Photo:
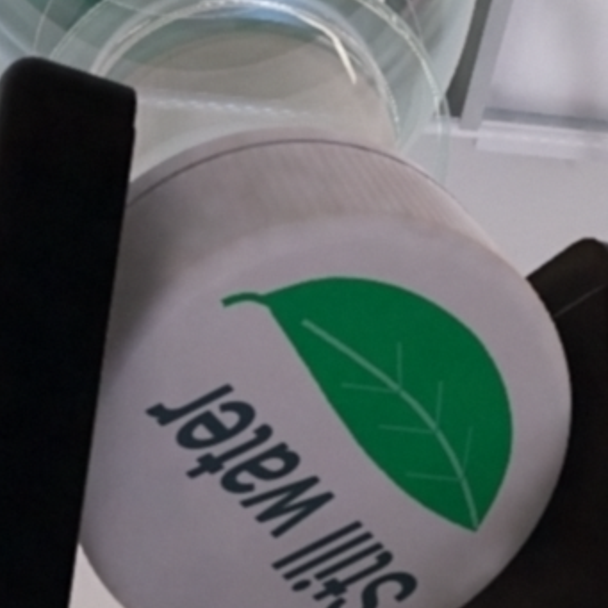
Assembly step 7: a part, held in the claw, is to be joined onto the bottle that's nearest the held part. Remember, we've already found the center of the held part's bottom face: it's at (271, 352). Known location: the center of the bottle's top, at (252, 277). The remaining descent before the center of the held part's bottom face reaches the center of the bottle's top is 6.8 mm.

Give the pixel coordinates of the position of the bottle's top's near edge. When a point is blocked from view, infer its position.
(232, 123)
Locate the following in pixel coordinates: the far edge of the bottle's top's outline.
(269, 408)
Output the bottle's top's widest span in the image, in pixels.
349 px
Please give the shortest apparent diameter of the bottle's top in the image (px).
284 px
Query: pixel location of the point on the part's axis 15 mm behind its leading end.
(330, 461)
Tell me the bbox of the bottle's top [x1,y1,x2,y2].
[77, 124, 426, 410]
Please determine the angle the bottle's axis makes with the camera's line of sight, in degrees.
36.1 degrees
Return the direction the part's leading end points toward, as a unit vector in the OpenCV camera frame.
[-0.23, -0.44, 0.87]
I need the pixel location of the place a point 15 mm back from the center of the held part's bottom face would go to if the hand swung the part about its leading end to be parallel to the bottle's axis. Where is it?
(291, 506)
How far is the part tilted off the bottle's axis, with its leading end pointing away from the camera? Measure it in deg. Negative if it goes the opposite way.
+11.2
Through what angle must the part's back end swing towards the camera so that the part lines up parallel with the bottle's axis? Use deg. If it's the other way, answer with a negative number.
-11.2
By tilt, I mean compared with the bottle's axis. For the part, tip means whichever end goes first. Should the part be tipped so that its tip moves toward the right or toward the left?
Its tip should move toward the right.
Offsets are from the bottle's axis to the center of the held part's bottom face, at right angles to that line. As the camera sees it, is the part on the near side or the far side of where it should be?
the far side
